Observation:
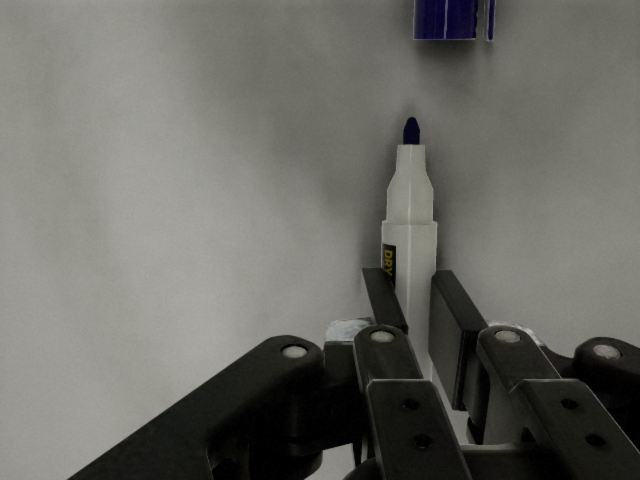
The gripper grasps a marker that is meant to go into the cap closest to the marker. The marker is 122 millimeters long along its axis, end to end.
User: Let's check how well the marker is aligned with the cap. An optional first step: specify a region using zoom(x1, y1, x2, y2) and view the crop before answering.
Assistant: zoom(290, 0, 550, 260)
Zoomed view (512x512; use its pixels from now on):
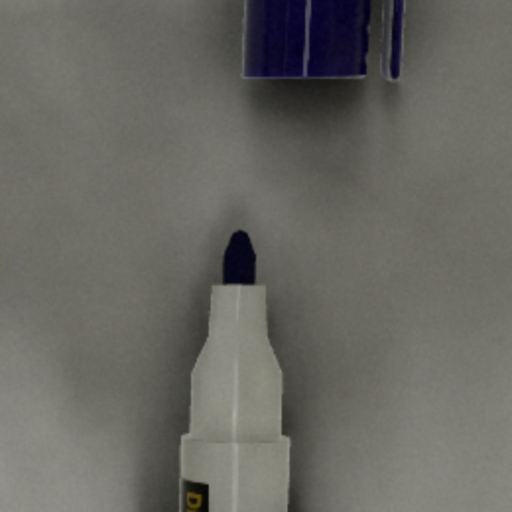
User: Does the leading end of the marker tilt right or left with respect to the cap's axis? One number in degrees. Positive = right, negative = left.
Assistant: -1
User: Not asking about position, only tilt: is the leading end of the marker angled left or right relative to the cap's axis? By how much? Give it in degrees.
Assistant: 1° left
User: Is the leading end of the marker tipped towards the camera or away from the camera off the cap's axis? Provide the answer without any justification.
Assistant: Away
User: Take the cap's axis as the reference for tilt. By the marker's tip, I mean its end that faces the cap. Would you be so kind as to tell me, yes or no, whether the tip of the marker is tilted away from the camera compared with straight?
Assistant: Yes
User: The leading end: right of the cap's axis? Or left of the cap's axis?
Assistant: Left
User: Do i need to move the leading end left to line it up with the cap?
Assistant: No
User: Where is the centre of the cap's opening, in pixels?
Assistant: [303, 78]
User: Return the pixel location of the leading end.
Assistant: [240, 229]
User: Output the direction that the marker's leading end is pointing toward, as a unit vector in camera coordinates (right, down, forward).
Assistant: [0.00, -0.99, -0.15]
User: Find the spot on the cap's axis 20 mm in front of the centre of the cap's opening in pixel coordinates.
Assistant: [295, 235]
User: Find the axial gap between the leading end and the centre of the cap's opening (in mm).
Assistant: 19
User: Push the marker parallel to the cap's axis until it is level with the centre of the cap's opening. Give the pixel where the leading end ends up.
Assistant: [245, 78]
